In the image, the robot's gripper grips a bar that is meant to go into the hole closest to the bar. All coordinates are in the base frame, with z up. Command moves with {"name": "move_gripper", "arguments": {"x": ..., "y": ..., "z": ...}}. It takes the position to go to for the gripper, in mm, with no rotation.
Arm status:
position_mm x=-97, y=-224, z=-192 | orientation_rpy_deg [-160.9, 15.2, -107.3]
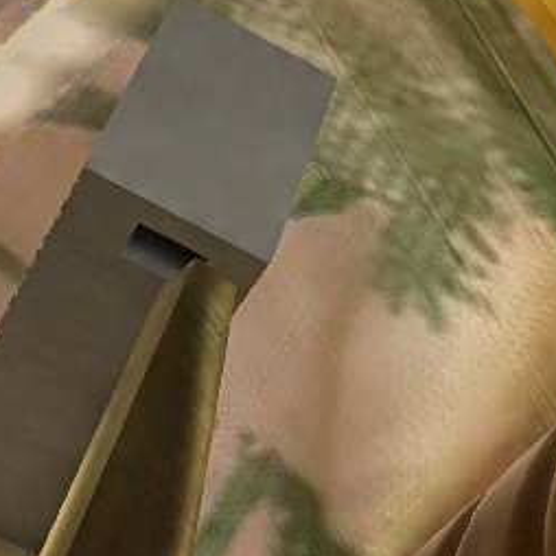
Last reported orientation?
[-160.9, 15.2, -107.3]
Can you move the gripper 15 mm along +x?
{"name": "move_gripper", "arguments": {"x": -82, "y": -224, "z": -192}}
